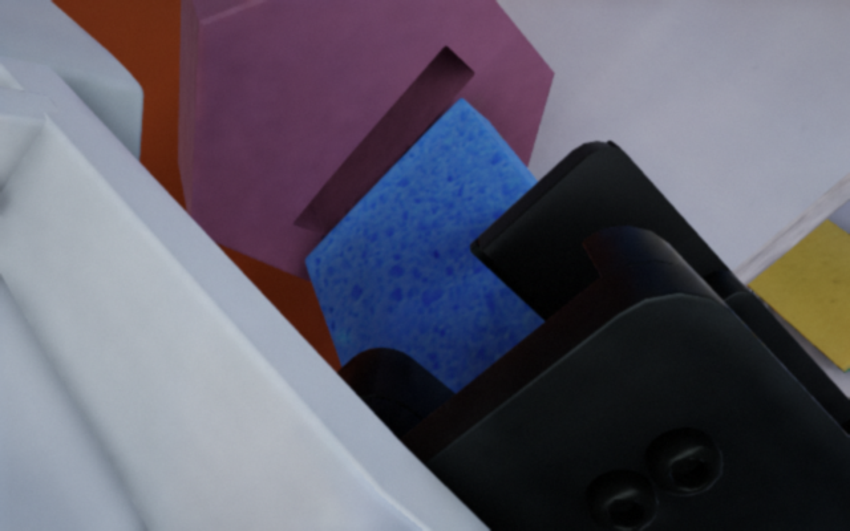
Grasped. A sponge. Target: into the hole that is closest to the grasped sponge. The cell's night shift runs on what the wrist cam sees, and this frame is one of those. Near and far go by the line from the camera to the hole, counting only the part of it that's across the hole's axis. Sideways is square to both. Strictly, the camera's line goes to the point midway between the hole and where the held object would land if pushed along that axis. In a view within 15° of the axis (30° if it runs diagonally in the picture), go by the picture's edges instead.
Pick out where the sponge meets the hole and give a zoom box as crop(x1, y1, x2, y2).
crop(190, 0, 720, 530)
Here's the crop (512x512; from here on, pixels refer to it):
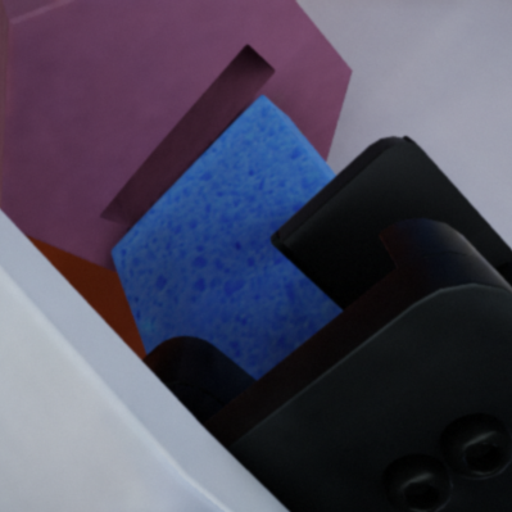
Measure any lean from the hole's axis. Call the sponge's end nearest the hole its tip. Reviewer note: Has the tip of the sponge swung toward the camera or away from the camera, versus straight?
The tip has swung 2° toward the camera.
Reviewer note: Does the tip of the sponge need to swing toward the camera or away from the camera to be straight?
The tip needs to swing 2° away from the camera.
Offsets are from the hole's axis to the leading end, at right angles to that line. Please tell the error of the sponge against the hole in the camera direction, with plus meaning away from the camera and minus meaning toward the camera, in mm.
+8.7 mm
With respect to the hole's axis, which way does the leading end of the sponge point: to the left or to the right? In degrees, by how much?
right, 3°
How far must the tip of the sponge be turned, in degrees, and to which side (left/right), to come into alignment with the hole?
3 degrees, left
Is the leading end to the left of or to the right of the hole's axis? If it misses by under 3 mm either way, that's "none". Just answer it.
left
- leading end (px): [193, 184]
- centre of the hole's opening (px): [184, 145]
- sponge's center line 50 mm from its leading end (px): [249, 292]
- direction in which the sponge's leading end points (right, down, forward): [-0.36, -0.69, 0.63]
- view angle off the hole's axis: 37°
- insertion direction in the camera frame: [-0.38, -0.64, 0.66]
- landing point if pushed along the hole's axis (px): [183, 169]
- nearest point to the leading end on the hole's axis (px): [193, 160]
